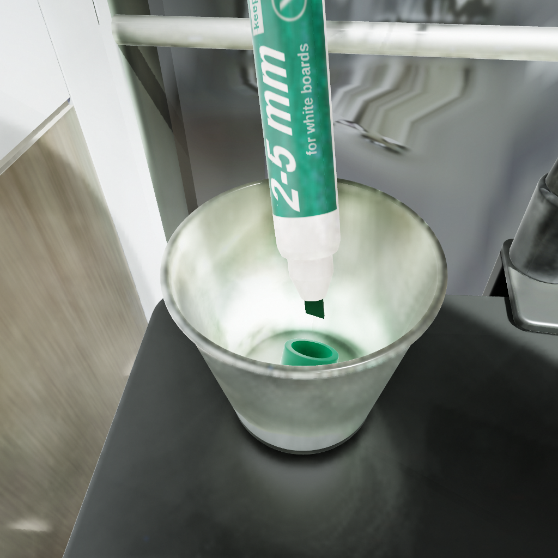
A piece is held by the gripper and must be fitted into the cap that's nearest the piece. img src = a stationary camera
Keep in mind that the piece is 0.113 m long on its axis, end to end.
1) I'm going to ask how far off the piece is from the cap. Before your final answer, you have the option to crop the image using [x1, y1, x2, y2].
[230, 240, 440, 450]
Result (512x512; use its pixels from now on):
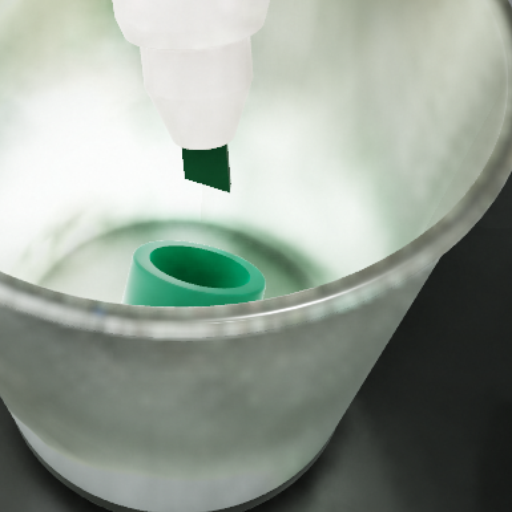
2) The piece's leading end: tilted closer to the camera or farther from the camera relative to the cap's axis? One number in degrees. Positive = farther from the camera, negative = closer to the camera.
11
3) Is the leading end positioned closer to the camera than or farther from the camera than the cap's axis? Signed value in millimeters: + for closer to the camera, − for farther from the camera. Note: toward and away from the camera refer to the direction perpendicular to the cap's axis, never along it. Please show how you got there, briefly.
Leading end at (214, 189), cap at (199, 266)
Gap along the axis ≈ 11.4 mm
Pushed straight in, it lands at (193, 280)
Its miss has a component of 14.7 px closer to the camera
Scale that way ≈ 3.06 px/mm
Offset = 14.7 / 3.06 = 4.8 mm
=> 4.8
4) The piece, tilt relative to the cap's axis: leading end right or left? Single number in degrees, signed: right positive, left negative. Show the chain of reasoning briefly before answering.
Leading end at (214, 189)
10 mm back along its center line: (206, 108)
If it were straight, that would be at (232, 105)
The difference has a component of 24.5 px left
At about 8.99 px/mm, that's 24.5 / 8.99 = 2.7 mm
Its rear end leans asin(2.7 / 10) = 16° that way, so its leading end points right
=> 16
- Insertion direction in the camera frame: [-0.19, 0.96, 0.23]
